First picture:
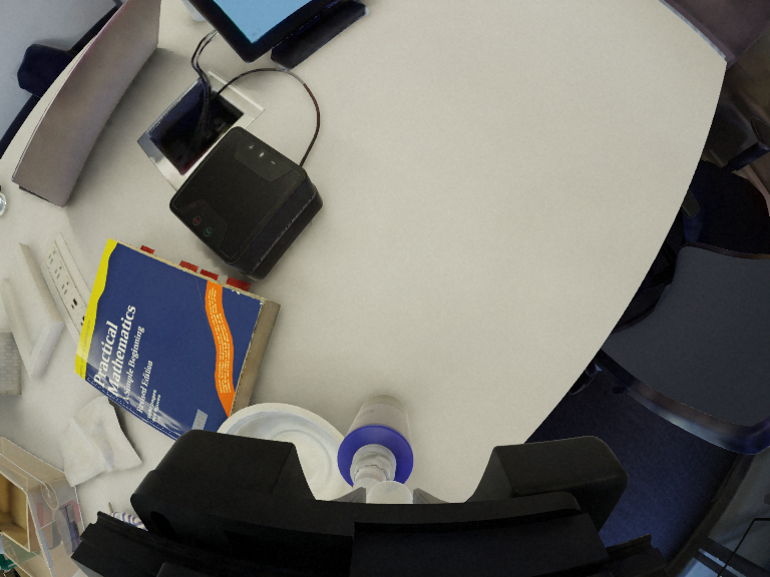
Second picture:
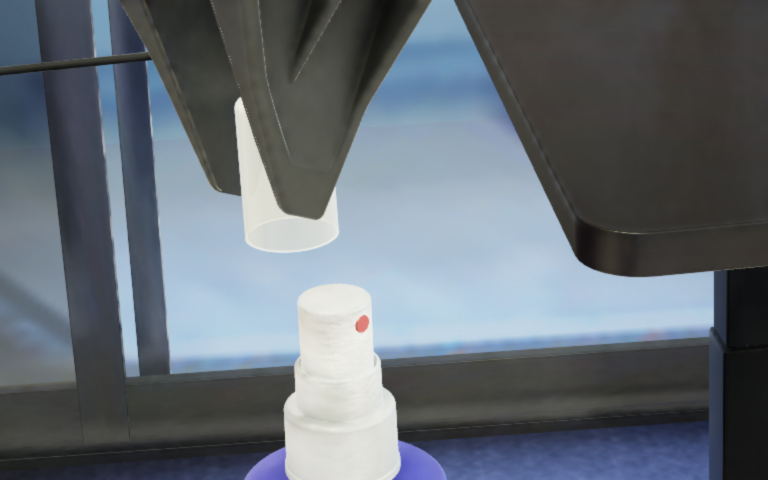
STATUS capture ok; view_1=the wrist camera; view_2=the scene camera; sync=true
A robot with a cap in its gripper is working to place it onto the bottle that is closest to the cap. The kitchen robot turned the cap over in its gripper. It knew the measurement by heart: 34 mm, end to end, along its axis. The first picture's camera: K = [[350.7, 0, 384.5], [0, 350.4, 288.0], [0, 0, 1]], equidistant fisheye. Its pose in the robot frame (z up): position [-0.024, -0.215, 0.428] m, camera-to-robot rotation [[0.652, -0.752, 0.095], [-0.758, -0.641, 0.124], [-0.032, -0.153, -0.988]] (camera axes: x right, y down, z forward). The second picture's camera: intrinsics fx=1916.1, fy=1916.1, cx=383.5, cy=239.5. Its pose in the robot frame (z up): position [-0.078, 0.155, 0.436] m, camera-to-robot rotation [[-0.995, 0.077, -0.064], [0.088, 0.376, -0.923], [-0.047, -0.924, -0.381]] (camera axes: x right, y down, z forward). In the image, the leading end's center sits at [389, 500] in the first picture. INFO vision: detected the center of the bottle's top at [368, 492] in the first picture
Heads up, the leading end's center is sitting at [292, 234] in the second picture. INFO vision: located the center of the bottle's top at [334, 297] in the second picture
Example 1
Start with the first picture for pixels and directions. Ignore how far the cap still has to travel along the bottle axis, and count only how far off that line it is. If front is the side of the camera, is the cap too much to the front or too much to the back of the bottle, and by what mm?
Too much to the front, 2.9 mm.
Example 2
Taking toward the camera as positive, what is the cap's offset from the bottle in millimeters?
2.9 mm
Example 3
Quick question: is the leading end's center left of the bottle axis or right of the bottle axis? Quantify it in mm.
right, 11.1 mm
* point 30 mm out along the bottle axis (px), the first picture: [363, 518]
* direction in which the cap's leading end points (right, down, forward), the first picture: [0.02, 0.16, 0.99]
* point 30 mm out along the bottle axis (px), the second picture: [326, 177]
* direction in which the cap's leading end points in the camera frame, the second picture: [0.06, 0.92, 0.38]
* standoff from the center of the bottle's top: 13.6 mm
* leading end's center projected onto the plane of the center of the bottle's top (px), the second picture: [295, 287]
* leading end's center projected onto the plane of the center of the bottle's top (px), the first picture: [390, 489]
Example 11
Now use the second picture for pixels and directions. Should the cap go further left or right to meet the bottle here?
right
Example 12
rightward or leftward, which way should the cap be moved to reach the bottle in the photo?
rightward
